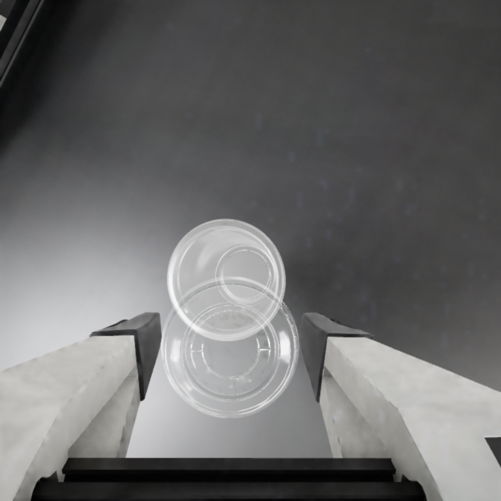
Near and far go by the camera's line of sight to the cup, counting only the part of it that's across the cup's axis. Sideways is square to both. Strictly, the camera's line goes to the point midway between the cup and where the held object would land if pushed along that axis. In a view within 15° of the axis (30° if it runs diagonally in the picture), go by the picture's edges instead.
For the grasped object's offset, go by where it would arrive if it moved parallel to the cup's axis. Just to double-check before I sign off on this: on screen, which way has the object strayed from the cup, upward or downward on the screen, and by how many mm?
Downward, 22 mm
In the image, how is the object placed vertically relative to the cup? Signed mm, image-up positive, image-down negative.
-22 mm
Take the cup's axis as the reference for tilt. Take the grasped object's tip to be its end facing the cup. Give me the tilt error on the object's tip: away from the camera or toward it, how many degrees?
Away from the camera, 13°
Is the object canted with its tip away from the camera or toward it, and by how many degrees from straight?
Tip away from the camera, 13°
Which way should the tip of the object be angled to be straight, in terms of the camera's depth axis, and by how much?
Toward the camera, 13°
